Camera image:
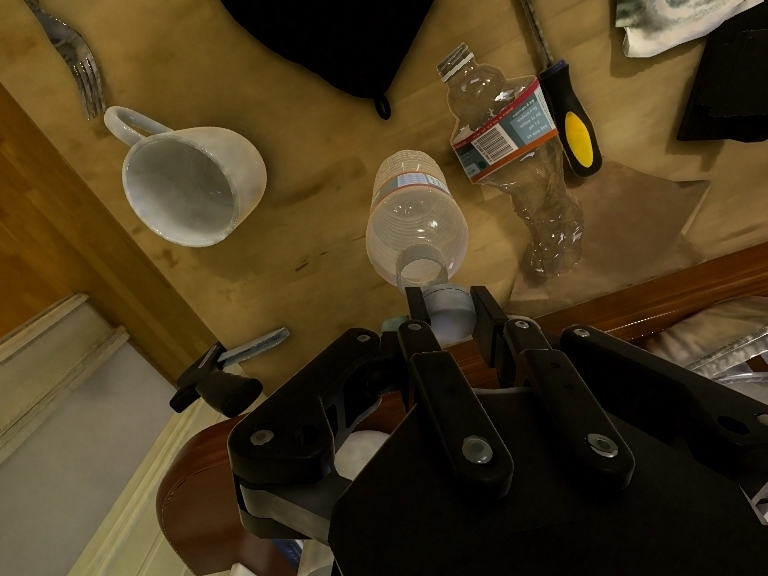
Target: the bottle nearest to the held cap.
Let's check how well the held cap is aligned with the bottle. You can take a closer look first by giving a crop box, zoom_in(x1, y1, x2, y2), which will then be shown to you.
zoom_in(390, 180, 560, 350)
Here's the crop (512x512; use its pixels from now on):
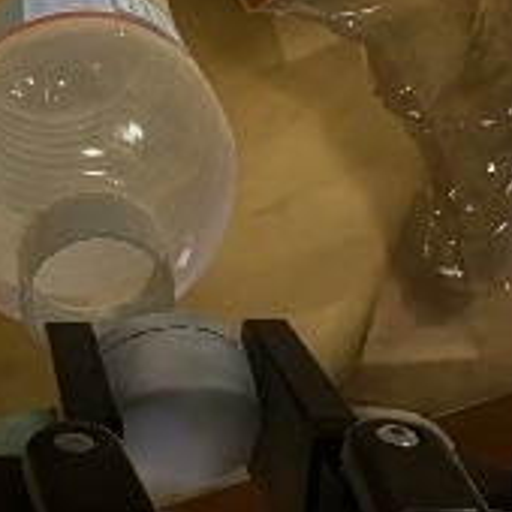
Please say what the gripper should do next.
Tilt the held cap's tail end 15° to the near side, pivoting on its leading end. Move the held cap 7.9 mm left and 7.0 mm to the near side. Then slide it straight on.
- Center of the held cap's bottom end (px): [160, 370]
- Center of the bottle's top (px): [97, 301]
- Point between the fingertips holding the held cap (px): [160, 371]
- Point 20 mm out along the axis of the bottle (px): [106, 365]
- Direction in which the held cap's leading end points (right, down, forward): [-0.05, -0.70, 0.71]
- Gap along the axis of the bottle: 13.1 mm
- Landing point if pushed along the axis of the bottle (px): [151, 328]
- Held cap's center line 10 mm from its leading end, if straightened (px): [168, 405]
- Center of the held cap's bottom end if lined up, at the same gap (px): [103, 341]
